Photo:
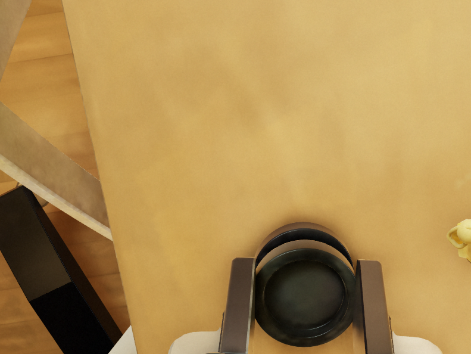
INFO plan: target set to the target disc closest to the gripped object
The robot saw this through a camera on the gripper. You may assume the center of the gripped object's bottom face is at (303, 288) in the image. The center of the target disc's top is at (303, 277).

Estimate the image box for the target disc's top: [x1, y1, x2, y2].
[252, 229, 354, 323]

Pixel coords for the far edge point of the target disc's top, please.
(310, 323)

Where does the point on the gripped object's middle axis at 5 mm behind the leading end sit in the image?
(304, 295)

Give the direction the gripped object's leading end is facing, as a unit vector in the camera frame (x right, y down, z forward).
[-0.01, -0.30, 0.95]

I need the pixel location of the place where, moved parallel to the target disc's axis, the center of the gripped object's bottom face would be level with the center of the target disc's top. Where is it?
(302, 279)

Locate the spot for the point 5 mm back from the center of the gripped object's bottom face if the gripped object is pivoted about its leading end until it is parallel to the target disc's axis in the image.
(305, 295)

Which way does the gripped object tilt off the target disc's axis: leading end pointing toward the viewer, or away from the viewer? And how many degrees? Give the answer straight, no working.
2° toward

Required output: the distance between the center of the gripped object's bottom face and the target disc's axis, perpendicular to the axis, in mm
0.9
